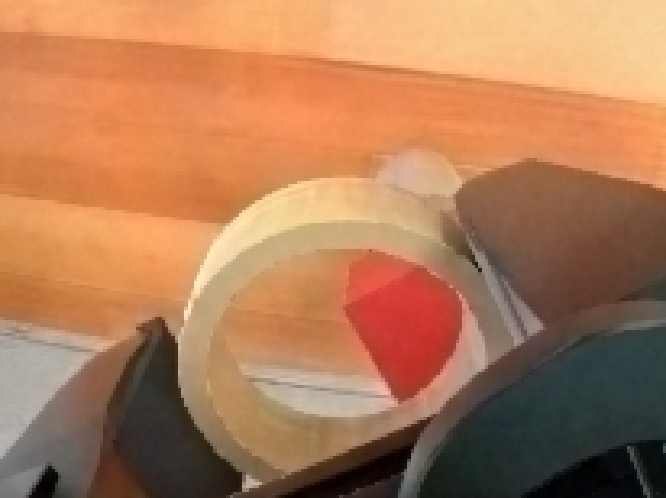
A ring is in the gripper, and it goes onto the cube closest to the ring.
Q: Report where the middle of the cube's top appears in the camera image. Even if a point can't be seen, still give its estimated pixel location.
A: x=448, y=339
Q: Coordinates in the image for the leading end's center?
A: x=343, y=318
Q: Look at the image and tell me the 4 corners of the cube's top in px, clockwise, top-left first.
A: x=339, y=308, x=485, y=233, x=553, y=366, x=414, y=435
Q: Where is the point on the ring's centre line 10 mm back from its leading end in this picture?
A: x=345, y=356
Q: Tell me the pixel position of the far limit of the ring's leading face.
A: x=353, y=436
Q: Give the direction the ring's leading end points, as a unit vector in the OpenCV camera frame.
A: [-0.07, -0.32, 0.95]
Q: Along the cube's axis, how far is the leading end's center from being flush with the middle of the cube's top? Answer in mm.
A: 32 mm
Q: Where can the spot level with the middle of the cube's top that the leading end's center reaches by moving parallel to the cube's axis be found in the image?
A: x=353, y=259
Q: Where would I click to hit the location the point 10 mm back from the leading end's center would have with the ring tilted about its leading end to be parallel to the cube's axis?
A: x=338, y=344
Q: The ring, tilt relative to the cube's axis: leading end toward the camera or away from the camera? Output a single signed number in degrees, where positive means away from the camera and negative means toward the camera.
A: -10
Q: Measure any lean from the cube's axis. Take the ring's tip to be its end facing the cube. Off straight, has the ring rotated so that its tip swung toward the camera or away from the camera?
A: Toward the camera
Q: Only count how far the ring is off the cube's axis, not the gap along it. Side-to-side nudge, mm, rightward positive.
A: 16 mm
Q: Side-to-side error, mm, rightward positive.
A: -16 mm
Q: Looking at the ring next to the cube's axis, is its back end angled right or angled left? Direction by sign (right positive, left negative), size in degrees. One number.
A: 4
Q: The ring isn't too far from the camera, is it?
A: No, it isn't.
